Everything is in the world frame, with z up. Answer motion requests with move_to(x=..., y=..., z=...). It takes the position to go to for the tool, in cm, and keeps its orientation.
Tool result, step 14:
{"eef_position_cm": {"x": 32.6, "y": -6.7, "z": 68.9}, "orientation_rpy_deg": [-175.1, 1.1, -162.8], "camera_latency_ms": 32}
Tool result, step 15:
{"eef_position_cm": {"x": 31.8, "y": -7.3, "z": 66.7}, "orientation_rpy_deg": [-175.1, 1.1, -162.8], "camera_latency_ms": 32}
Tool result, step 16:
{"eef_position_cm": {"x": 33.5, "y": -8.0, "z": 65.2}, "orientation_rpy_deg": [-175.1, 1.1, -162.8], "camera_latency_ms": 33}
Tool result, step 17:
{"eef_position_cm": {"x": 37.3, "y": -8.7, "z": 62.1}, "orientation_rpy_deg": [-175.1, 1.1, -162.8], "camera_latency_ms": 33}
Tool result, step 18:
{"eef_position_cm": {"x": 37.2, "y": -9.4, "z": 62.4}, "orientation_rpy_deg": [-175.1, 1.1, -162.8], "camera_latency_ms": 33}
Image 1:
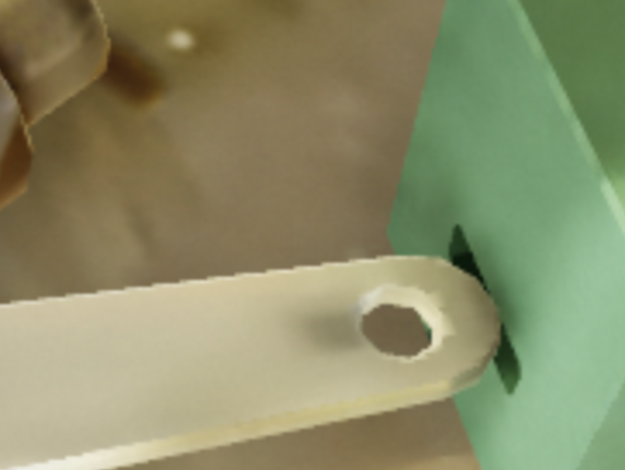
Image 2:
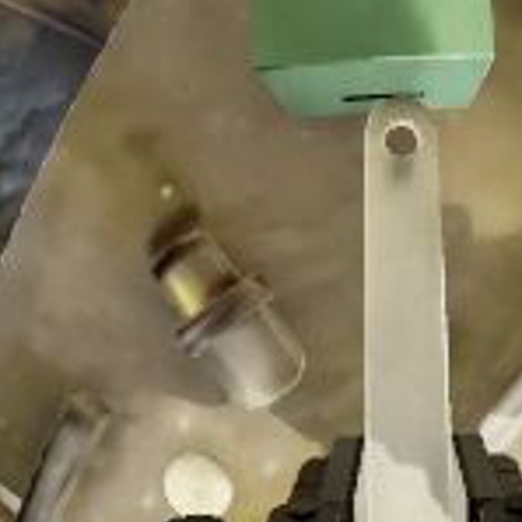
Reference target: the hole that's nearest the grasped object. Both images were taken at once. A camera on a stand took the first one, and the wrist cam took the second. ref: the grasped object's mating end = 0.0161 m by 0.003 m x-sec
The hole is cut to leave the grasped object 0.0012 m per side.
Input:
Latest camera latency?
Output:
33 ms

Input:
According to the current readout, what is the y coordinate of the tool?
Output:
-9.4 cm
